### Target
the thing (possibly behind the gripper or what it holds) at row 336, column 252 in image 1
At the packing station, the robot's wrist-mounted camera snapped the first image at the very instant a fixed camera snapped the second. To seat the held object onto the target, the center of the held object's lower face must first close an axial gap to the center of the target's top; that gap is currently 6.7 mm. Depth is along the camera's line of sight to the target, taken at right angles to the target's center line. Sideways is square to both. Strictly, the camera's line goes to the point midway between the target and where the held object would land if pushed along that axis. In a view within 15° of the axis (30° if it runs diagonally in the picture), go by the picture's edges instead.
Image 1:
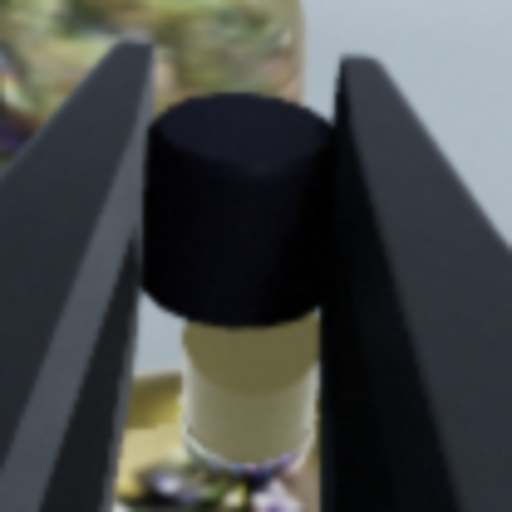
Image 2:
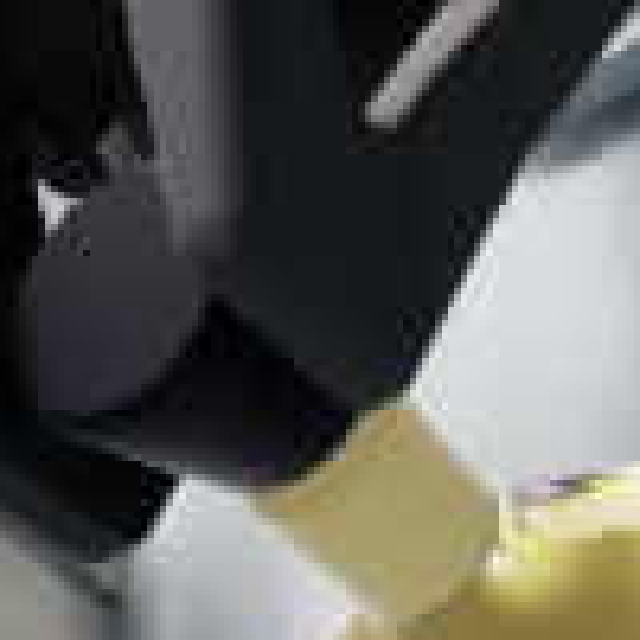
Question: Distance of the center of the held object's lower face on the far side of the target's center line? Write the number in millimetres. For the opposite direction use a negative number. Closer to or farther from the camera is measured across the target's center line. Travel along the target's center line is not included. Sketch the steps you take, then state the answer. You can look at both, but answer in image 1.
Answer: Image 1: leading end at [234, 284], target at [252, 336]
Image 2: leading end at [279, 366], target at [322, 441]
Let g be the gap along the axis, d the offset away from image 1's camera, and s the offset to the right in image 1
s ≈ -1.7 mm
In image 1 it looks 4.0 mm out along the axis: 0.55 g + 0.83 d + 0.01 s = 4.0
In image 2 it looks 4.9 mm out along the axis: 0.84 g - 0.47 d + 0.27 s = 4.9
Solving: g = 6.6 mm, d = 0.4 mm
So: +0.4

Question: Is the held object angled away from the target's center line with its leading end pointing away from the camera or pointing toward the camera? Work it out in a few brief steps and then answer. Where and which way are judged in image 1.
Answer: Leading end at [234, 284]
10 mm back along its center line: [241, 173]
If it were straight, that would be at [237, 207]
The difference has a component of 41.8 px away from the camera
At about 10.18 px/mm, that's 41.8 / 10.18 = 4.1 mm
Its rear end leans asin(4.1 / 10) = 24° that way, so its leading end points toward the camera
So: Toward
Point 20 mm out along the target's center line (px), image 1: [261, 185]
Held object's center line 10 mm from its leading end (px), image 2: [165, 311]
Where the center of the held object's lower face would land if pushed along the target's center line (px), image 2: [344, 434]
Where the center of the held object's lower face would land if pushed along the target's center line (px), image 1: [232, 330]
